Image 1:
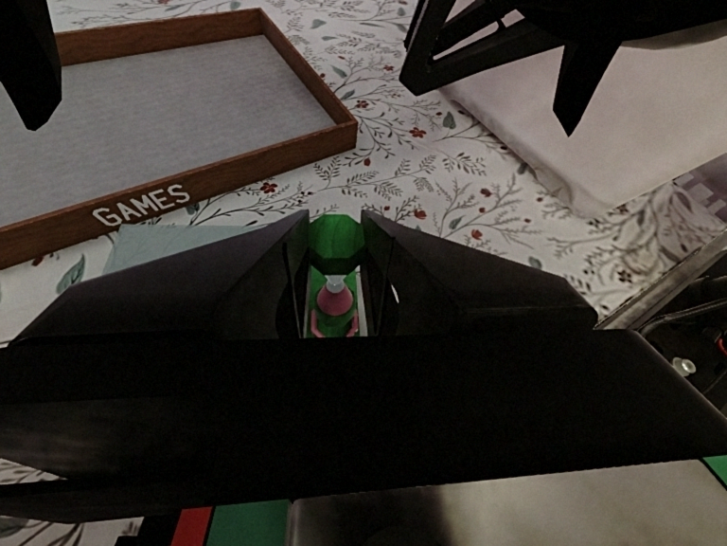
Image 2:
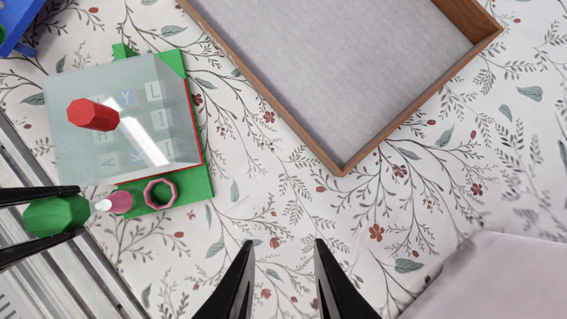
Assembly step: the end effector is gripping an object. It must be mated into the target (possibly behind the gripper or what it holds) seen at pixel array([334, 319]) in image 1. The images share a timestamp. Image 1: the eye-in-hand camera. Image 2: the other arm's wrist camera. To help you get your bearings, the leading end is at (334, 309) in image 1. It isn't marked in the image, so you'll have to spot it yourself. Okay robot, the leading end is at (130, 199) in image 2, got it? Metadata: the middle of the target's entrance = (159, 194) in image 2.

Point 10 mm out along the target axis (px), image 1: (334, 315)
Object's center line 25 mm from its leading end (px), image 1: (335, 287)
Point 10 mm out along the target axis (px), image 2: (152, 195)
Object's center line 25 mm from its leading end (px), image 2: (107, 204)
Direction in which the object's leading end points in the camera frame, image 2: [-0.14, 0.08, 0.99]
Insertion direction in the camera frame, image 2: [-0.01, 0.04, 1.00]
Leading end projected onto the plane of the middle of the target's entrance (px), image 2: (156, 194)
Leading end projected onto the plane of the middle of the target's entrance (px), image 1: (334, 323)
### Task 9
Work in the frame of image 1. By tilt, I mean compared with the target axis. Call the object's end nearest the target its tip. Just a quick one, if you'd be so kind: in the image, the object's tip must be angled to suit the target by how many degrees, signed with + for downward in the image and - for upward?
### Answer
-8°
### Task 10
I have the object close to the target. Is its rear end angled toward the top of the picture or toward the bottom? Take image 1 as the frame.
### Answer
Top
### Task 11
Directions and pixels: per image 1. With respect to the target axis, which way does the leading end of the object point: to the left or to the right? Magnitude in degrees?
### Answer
Right, 1 degree
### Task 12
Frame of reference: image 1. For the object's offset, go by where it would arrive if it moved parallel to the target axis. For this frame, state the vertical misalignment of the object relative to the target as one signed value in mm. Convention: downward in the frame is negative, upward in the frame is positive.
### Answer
-2.3 mm
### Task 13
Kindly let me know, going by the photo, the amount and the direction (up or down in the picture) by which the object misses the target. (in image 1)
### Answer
Down, 2.3 mm
